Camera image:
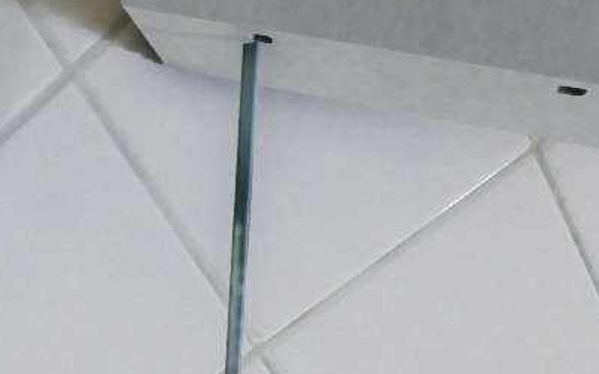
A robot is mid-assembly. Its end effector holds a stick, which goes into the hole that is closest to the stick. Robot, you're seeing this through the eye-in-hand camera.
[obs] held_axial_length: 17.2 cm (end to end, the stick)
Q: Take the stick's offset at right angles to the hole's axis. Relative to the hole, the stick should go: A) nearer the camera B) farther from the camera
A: A
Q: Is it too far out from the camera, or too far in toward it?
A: Too far out from the camera, 2.0 mm.
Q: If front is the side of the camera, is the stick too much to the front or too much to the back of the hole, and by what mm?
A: Too much to the back, 2.0 mm.
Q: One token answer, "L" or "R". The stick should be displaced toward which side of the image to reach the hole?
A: R
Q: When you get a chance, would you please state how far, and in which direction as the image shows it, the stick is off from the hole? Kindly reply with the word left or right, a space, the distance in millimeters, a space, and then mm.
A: left 1.8 mm
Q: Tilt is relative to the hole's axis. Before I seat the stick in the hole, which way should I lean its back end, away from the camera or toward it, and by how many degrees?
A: Away from the camera, by 13 degrees.
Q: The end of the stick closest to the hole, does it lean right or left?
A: It leans left.
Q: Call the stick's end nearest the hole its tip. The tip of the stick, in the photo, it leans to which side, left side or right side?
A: left
